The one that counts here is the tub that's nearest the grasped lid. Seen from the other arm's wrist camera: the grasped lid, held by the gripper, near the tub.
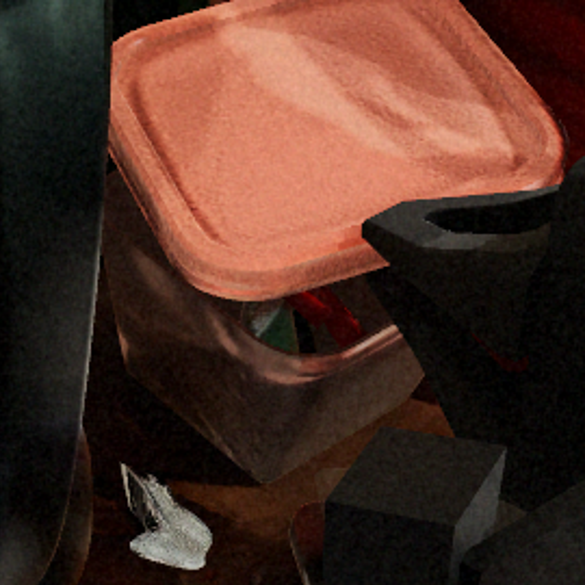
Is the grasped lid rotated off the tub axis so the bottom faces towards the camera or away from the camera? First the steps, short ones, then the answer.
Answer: If it were straight, the grasped lid would be seen about 60° from end-on
It's seen about 56° from end-on
Its back end leans 60 - 56 = 4° towards the camera, so its bottom points away from the camera
Answer: Away
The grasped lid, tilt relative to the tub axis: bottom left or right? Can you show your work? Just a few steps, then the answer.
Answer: Bottom at [314, 135]
10 mm back along its center line: [319, 98]
If it were straight, that would be at [323, 96]
The difference has a component of 3.2 px left
At about 3.84 px/mm, that's 3.2 / 3.84 = 0.8 mm
Its back end leans asin(0.8 / 10) = 5° that way, so its bottom points right
Answer: Right
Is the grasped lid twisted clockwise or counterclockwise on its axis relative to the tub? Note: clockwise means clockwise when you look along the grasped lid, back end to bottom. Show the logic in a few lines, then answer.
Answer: Across its bottom, its midline runs from [130, 190] to [497, 80]
Matched to the tub, that would run from [166, 229] to [454, 46]
So it's rolled about 21° clockwise
Answer: Clockwise
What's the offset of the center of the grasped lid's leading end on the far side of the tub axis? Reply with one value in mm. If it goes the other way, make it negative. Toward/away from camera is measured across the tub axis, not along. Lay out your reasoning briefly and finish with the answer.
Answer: Bottom at [314, 135], tub at [302, 214]
Gap along the axis ≈ 27.4 mm
Pushed straight on, it lands at [293, 230]
Its miss has a component of 17.3 px towards the camera
Scale that way ≈ 2.13 px/mm
Offset = 17.3 / 2.13 = 8.1 mm
Answer: -8.1
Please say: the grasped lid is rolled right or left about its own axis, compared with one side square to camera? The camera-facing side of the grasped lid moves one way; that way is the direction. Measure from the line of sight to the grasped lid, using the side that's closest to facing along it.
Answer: Right
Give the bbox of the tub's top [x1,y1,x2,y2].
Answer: [64, 78, 548, 378]
